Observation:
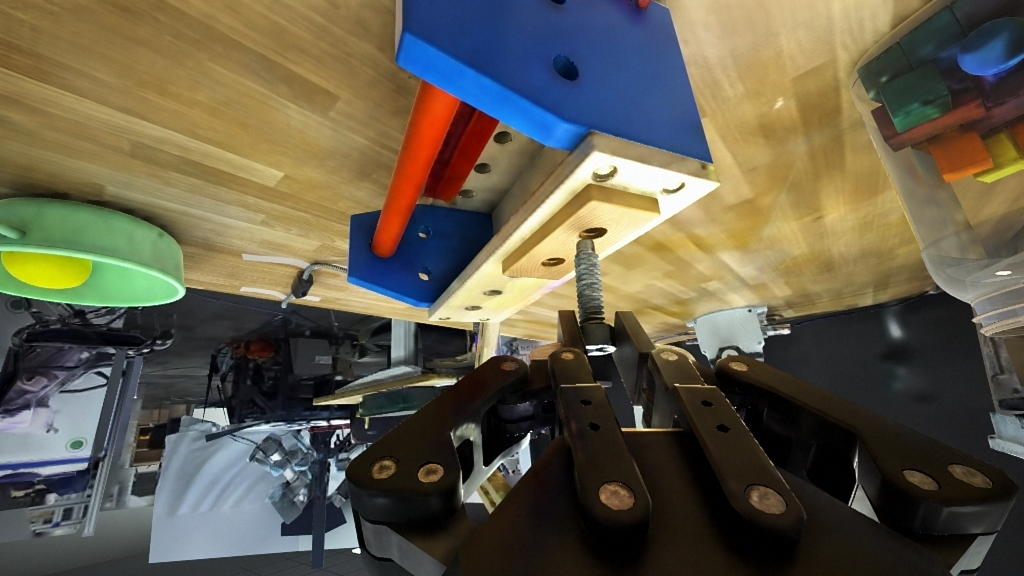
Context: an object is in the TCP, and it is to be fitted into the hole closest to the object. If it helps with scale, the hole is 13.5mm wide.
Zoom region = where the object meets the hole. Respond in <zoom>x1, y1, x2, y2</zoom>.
<zoom>520, 220, 640, 340</zoom>
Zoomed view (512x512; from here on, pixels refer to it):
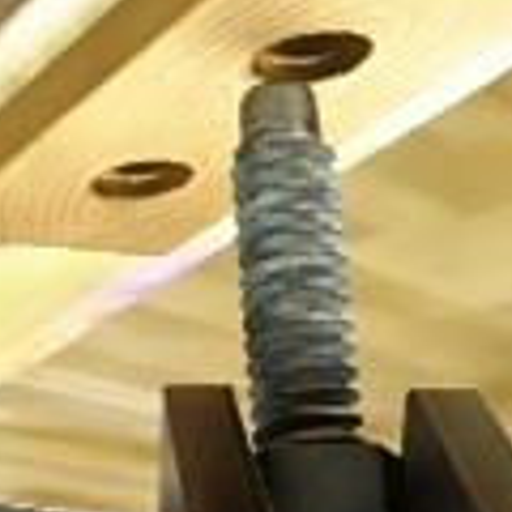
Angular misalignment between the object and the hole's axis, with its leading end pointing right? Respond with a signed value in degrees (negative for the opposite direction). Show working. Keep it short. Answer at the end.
Leading end at (277,94)
30 mm back along its center line: (300,355)
If it were straight, that would be at (318,358)
The difference has a component of 17.1 px left
At about 9.89 px/mm, that's 17.1 / 9.89 = 1.7 mm
Its rear end leans asin(1.7 / 30) = 3° that way, so its leading end points right
So: +3
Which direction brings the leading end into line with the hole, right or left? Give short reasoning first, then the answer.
Leading end at (277,94), hole at (313,59)
Gap along the axis ≈ 5.9 mm
Pushed straight in, it lands at (269,45)
Its miss has a component of 40.7 px left
Scale that way ≈ 9.19 px/mm
Offset = 40.7 / 9.19 = 4.4 mm
So: Right
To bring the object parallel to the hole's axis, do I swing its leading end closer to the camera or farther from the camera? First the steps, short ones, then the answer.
Leading end at (277,94)
30 mm back along its center line: (300,355)
If it were straight, that would be at (318,358)
The difference has a component of 4.3 px closer to the camera
At about 2.52 px/mm, that's 4.3 / 2.52 = 1.7 mm
Its rear end leans asin(1.7 / 30) = 3° that way, so its leading end points farther from the camera
So: Closer
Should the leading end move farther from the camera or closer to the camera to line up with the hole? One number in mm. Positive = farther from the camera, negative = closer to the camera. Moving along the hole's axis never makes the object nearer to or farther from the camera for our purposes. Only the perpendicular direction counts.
+5.7
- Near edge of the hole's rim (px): (309,33)
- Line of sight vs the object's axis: 63°
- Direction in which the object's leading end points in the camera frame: [-0.02, -0.93, 0.36]
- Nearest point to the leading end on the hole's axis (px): (320,107)
